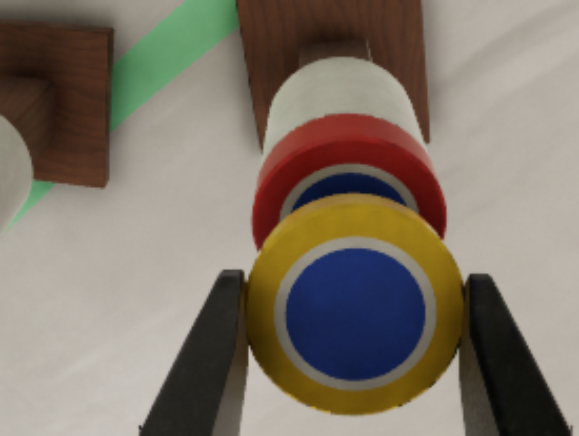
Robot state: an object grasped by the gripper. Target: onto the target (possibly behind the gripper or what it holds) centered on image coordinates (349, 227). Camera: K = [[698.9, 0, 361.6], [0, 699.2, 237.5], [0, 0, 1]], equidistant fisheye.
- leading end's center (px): (353, 295)
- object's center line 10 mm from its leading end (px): (355, 311)
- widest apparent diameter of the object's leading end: 205 px
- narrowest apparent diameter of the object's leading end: 195 px
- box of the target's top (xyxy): [250, 136, 446, 306]
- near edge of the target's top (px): (342, 136)
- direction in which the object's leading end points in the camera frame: [-0.04, -0.21, 0.98]
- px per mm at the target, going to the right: 4.9
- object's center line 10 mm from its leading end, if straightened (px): (355, 327)
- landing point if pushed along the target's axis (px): (350, 259)
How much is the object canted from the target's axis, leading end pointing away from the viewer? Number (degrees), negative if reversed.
19
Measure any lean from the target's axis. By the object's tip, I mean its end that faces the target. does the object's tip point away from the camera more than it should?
yes
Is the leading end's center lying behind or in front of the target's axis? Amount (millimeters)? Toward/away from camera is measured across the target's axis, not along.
7.7 mm behind
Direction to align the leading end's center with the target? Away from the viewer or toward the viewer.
toward
